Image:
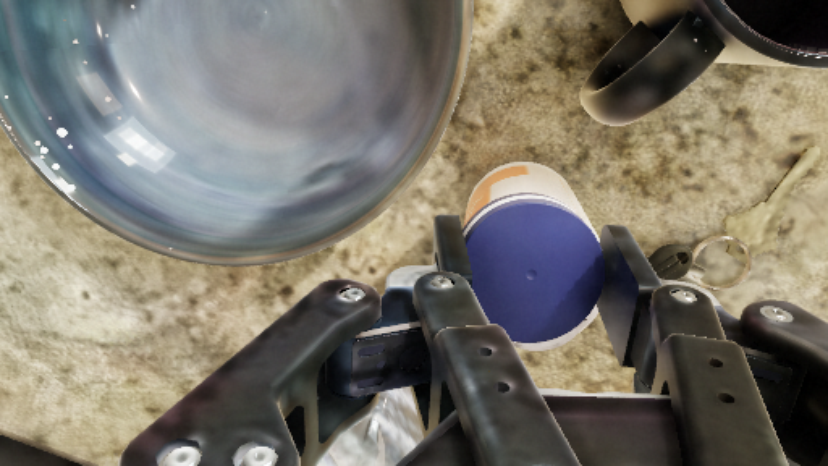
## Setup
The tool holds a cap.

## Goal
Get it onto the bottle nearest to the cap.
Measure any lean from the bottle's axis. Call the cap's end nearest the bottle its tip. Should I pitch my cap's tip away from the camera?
No.

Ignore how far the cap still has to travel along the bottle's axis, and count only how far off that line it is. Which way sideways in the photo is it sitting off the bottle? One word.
left

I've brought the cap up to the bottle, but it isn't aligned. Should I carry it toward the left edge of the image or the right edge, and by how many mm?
The right edge, 2 mm

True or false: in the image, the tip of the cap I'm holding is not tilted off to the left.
False

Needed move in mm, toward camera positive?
-15 mm

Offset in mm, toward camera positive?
15 mm

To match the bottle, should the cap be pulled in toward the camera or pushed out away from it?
Pushed out
